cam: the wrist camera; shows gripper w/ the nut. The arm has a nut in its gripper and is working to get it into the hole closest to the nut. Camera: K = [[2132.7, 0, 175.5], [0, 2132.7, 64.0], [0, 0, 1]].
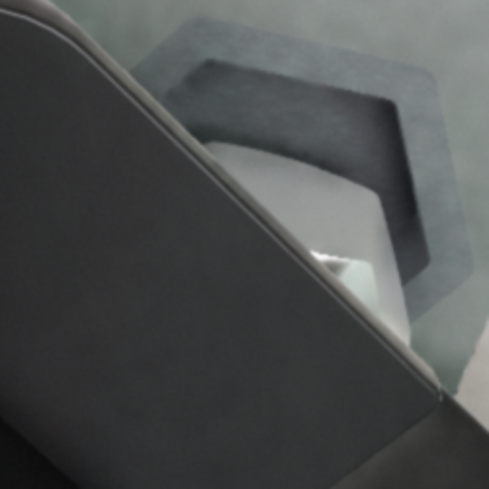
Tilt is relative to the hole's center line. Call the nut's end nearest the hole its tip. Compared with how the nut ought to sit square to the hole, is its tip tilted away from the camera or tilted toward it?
Away from the camera
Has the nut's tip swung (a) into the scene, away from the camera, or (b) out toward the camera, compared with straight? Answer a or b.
a
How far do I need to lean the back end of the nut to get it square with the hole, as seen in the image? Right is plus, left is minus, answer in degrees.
10°
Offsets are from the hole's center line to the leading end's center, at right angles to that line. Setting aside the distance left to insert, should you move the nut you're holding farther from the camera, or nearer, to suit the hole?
Nearer
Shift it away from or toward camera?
Toward
